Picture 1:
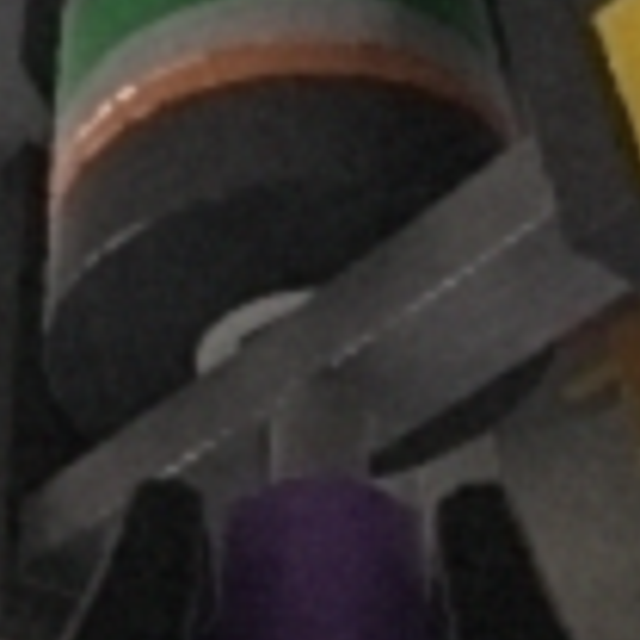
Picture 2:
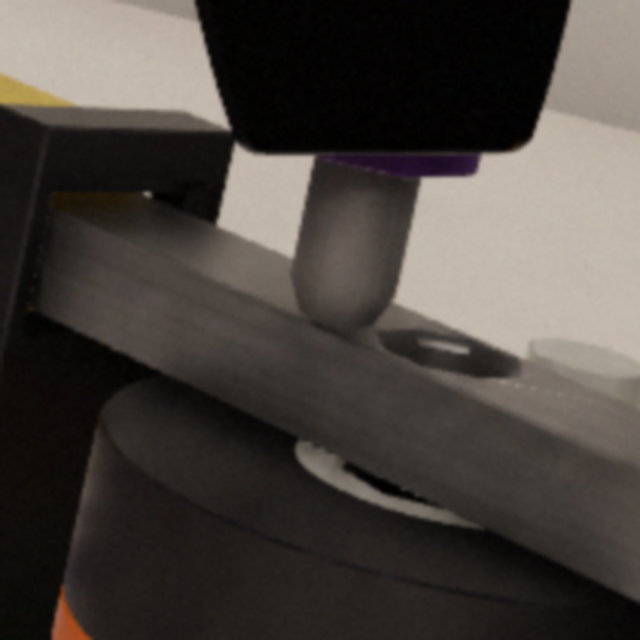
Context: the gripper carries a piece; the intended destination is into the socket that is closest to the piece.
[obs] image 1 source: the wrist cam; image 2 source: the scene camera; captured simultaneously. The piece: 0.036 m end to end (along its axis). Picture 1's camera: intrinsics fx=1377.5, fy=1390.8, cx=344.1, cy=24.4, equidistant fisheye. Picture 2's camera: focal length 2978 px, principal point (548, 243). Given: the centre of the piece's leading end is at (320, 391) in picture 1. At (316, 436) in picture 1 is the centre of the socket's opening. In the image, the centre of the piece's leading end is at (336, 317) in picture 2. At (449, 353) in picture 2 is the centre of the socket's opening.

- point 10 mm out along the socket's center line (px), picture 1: (326, 529)
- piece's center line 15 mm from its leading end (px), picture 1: (320, 538)
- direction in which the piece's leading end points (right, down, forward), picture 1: [-0.01, -0.63, 0.77]
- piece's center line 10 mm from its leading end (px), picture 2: (363, 192)
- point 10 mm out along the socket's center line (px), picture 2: (479, 228)
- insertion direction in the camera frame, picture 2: [-0.23, 0.95, 0.19]
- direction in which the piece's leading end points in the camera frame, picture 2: [-0.22, 0.94, 0.28]
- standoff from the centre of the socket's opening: 0.9 mm
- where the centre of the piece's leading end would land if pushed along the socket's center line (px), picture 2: (334, 328)
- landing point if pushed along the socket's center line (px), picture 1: (319, 382)

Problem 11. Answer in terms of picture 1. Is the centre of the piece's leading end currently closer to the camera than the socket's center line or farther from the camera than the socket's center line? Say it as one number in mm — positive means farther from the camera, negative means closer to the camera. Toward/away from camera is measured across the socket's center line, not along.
-8.9

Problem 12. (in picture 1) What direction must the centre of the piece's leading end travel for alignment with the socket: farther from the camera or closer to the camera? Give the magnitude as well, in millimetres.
8.9 mm farther

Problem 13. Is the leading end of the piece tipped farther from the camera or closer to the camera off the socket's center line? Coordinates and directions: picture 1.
farther

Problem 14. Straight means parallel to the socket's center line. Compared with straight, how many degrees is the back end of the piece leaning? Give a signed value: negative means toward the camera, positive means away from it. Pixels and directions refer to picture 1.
-1.7°

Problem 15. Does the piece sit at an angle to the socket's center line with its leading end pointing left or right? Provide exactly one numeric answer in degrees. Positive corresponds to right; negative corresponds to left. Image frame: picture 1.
+5.1

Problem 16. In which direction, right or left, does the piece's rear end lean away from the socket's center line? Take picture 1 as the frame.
left
